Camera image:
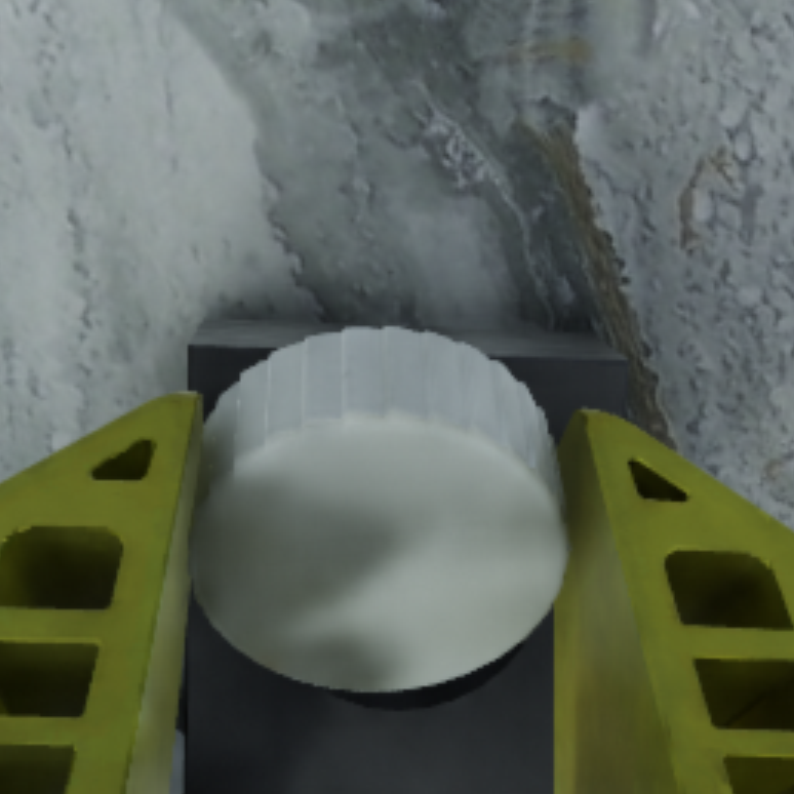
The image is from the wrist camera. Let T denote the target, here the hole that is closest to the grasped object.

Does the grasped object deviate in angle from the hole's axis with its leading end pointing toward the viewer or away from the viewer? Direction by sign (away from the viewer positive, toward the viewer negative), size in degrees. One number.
-24
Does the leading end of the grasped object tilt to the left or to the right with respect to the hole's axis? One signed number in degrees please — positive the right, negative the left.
+6
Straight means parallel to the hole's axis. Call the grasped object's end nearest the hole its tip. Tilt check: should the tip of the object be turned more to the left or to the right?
left
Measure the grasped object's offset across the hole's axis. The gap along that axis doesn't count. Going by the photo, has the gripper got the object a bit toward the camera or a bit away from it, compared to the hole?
A bit toward the camera, 24.4 mm.
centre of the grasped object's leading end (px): (377, 475)
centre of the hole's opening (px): (404, 575)
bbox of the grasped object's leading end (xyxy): [196, 325, 554, 602]
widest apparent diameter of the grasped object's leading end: 359 px
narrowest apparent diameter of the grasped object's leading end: 275 px
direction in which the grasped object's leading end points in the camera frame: [-0.06, -0.60, 0.79]
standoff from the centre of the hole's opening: 32.8 mm
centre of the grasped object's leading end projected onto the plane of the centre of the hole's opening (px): (366, 415)
